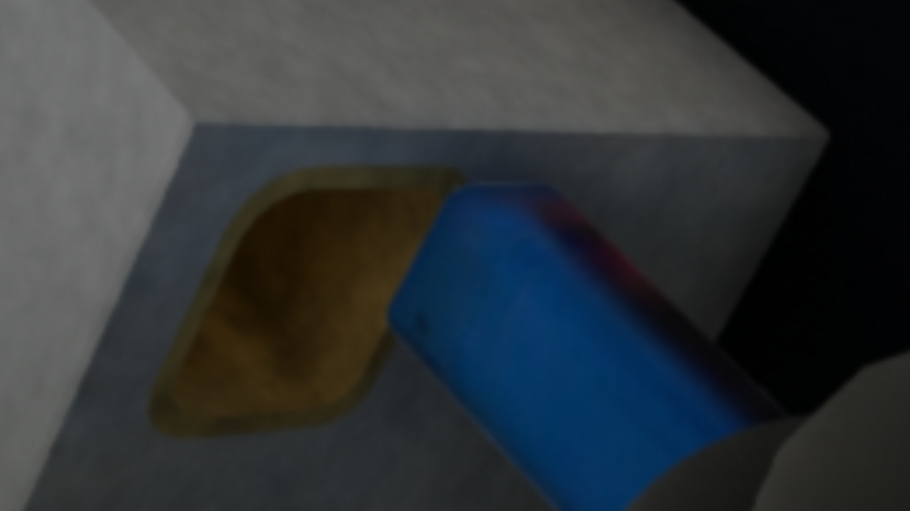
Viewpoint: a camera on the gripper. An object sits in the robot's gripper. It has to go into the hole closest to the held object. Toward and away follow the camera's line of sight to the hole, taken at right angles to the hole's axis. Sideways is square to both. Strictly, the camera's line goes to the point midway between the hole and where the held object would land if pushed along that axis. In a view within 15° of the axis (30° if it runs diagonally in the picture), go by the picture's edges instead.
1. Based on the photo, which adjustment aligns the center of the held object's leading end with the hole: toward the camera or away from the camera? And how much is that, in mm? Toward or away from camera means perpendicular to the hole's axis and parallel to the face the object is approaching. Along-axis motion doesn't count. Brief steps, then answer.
Leading end at (457, 245), hole at (308, 303)
Gap along the axis ≈ 0.7 mm
Pushed straight in, it lands at (451, 239)
Its miss has a component of 49.4 px away from the camera
Scale that way ≈ 8.36 px/mm
Offset = 49.4 / 8.36 = 5.9 mm
So: toward, 5.9 mm
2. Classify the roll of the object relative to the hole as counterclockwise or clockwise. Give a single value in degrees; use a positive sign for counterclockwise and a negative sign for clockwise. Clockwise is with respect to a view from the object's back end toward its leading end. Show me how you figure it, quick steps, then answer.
Across its leading end, its midline runs from (421, 318) to (493, 169)
Matched to the hole, that would run from (421, 318) to (494, 169)
So it's rolled about 0°
So: 0
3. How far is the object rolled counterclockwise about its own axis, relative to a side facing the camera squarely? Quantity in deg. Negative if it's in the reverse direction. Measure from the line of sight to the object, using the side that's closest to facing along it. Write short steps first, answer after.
Across its leading end, its midline runs from (421, 318) to (493, 169)
Square to the camera, that would run from (391, 309) to (522, 181)
So it's rolled about 32° counterclockwise
So: 32
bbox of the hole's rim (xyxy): [174, 187, 442, 416]
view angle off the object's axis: 55°
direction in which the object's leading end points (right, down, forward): [-0.58, -0.52, 0.63]
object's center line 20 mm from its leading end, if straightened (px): (633, 431)
